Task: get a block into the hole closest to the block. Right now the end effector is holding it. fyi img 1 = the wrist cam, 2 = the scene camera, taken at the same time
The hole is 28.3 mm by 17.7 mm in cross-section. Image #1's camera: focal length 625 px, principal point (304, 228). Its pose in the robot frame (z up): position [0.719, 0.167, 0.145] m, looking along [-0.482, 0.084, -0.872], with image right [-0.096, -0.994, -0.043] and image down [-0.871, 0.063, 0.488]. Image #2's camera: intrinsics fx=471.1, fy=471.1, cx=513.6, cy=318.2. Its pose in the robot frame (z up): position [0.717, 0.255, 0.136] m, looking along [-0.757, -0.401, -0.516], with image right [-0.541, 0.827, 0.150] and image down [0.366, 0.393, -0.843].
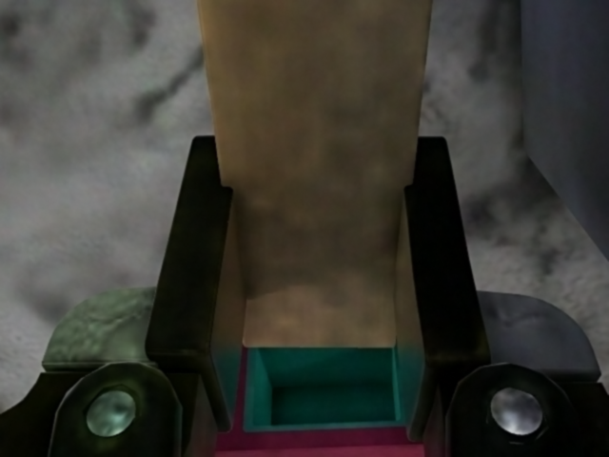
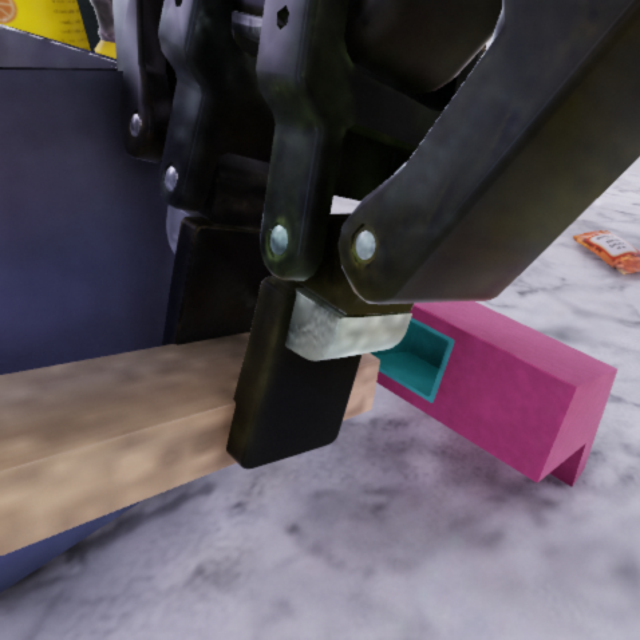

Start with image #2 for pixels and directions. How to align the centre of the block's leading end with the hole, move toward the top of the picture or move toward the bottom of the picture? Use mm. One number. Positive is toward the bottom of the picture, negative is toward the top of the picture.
-1.8
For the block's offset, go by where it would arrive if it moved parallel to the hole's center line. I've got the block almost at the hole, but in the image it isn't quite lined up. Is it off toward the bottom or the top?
bottom
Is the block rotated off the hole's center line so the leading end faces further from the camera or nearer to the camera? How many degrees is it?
nearer, 10°
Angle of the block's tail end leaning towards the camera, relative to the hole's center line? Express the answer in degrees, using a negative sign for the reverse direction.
-10
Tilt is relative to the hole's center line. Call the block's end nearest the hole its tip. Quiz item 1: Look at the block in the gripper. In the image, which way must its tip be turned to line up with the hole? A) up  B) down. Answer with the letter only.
B
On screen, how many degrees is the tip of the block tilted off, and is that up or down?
8°, up
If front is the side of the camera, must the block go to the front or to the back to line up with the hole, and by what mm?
To the front, 1.8 mm.
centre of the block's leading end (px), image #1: (319, 315)
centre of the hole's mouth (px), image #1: (325, 379)
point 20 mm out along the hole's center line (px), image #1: (315, 330)
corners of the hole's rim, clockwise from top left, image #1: (256, 342), (392, 336), (401, 420), (252, 426)
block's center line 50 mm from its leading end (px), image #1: (315, 42)
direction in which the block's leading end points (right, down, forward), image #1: [0.02, 0.76, 0.65]
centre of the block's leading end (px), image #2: (345, 362)
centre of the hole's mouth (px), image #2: (402, 349)
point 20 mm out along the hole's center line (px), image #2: (351, 354)
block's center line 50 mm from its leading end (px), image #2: (96, 431)
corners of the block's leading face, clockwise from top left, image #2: (319, 316), (381, 359), (372, 410), (313, 364)
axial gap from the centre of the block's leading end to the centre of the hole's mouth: 20.7 mm
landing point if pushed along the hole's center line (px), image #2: (398, 355)
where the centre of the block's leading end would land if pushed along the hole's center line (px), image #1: (328, 367)
